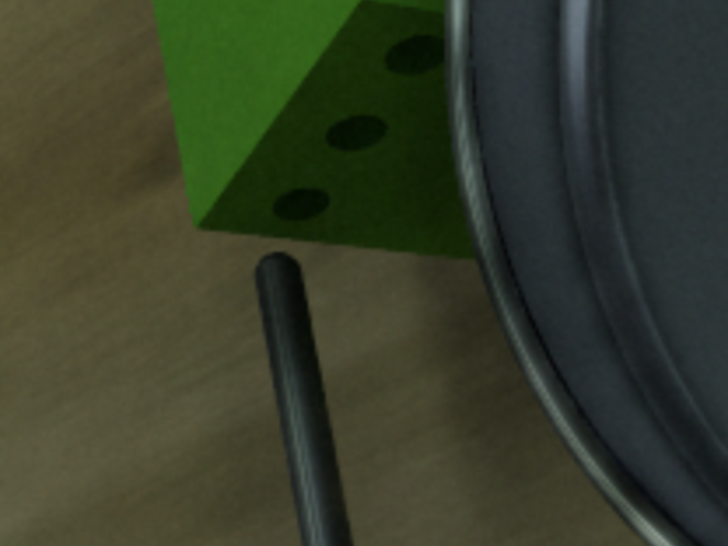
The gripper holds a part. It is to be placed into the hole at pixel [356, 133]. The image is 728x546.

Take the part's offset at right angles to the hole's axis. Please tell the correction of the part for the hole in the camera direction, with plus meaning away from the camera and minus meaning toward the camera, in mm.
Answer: -3.3 mm
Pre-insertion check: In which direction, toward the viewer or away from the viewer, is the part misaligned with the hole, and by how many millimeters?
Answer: Away from the viewer, 3.3 mm
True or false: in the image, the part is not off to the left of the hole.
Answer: False
